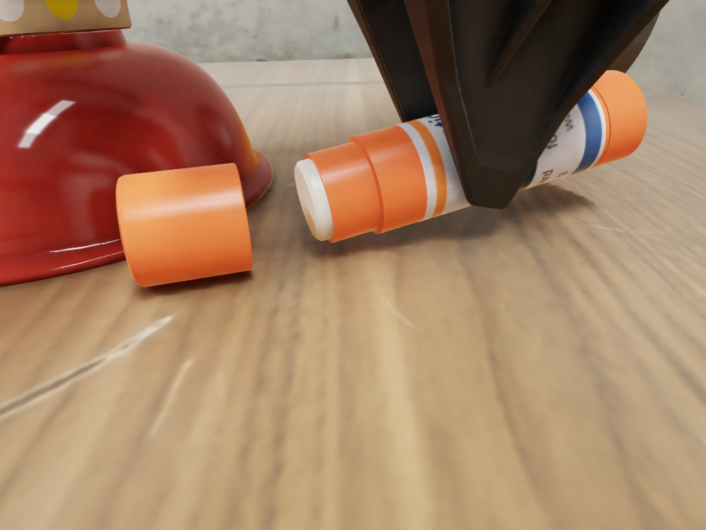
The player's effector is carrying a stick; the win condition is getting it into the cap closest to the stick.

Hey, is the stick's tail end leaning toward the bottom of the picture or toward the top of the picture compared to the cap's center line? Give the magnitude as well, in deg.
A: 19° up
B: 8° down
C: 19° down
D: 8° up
D
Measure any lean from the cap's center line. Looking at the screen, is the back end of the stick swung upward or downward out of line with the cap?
upward
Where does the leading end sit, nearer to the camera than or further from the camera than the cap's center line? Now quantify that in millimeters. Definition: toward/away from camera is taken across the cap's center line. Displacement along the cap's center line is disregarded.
Can't tell exactly from this view: somewhere between 12 mm nearer and 4 mm further. I'd look again from closer, or from another side.
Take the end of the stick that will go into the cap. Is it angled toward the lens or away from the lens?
Away from the lens
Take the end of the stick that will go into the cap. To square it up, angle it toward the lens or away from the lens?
Toward the lens
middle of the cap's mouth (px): (243, 217)
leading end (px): (306, 202)
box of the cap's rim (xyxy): [234, 168, 251, 264]
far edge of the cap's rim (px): (240, 217)
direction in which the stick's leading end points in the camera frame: [-0.93, 0.30, -0.21]
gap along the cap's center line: 16 mm
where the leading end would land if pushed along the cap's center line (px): (241, 211)
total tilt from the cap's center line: 8°
